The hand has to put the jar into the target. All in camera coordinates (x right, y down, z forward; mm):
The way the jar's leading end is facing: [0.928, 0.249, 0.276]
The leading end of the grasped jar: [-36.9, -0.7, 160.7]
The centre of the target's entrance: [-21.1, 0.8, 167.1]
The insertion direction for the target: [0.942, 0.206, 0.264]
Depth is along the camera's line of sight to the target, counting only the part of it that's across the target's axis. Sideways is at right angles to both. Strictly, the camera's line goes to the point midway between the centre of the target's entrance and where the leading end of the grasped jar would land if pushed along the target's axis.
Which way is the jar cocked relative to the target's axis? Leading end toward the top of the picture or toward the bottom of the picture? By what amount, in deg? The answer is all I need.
Down, 3°

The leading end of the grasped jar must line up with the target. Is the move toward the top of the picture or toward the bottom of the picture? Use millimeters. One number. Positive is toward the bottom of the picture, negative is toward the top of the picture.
-2

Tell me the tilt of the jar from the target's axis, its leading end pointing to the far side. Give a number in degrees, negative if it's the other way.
1

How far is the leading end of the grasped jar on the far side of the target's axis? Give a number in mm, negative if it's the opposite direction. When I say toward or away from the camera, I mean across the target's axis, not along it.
-2
